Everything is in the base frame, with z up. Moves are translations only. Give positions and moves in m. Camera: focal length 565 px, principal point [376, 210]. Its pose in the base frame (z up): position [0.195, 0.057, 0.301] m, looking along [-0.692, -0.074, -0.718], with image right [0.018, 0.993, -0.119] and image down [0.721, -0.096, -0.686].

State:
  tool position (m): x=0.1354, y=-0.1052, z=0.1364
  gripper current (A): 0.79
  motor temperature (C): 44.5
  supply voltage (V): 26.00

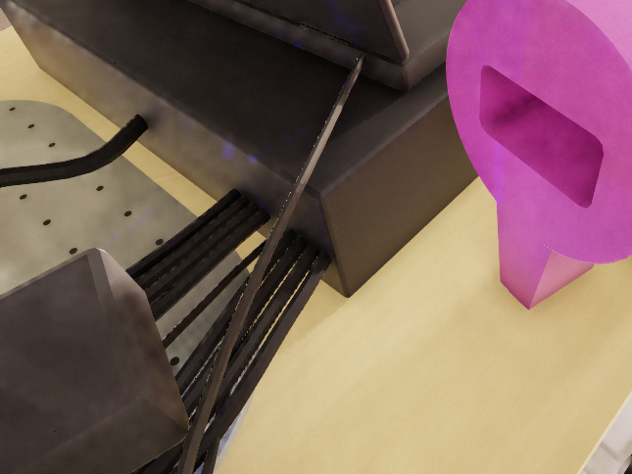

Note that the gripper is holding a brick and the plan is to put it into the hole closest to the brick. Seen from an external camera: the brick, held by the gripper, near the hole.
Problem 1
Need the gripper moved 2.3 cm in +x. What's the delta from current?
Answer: x=0.0230, y=0.0000, z=0.0000

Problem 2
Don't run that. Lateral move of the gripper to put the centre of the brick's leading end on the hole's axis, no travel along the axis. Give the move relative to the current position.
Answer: x=0.0015, y=0.0009, z=-0.0013
